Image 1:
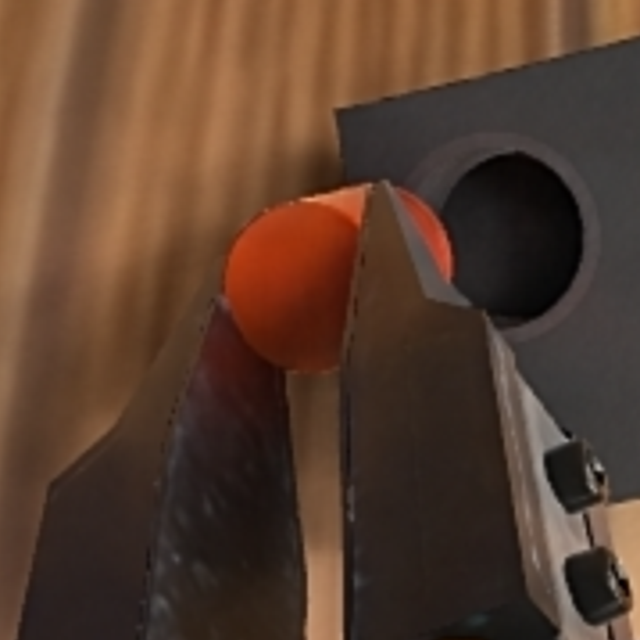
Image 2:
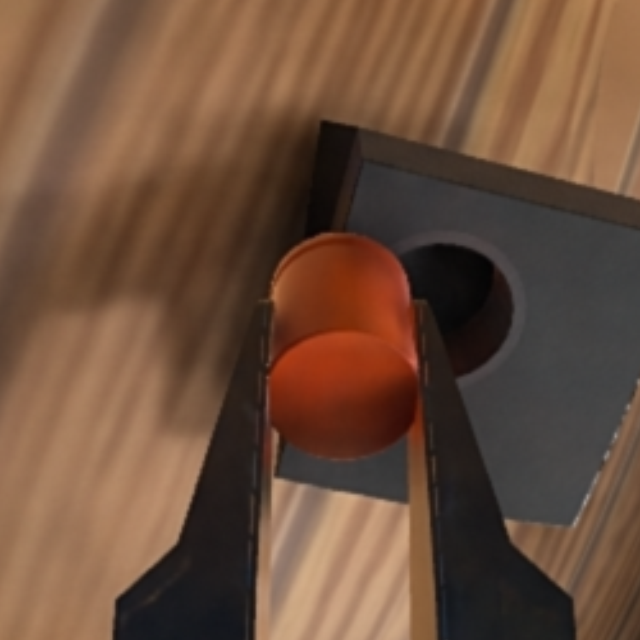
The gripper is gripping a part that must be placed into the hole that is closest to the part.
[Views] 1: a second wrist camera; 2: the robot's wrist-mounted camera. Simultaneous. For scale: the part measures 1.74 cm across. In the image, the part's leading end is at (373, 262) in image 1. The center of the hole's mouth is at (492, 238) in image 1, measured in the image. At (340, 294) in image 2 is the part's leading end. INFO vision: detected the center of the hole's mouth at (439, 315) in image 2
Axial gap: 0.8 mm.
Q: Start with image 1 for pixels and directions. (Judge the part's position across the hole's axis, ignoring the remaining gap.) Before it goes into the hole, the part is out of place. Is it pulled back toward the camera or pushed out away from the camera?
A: Pushed out
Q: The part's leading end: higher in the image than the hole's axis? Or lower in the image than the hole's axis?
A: Lower
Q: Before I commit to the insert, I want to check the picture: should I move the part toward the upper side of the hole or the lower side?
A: Move it toward the upper side in the picture.
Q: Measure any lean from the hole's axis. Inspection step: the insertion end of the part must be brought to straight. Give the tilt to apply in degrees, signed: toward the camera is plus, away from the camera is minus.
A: 2°
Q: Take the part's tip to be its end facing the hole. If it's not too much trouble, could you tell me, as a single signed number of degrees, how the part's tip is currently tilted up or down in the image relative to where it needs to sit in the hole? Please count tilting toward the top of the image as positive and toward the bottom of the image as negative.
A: +4°
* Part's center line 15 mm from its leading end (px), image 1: (332, 278)
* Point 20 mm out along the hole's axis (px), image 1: (444, 244)
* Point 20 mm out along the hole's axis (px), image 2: (461, 389)
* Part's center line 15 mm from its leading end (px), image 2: (341, 355)
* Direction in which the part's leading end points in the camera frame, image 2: [-0.03, -0.25, 0.97]
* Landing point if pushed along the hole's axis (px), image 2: (340, 292)
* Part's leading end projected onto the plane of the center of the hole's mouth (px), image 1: (375, 262)
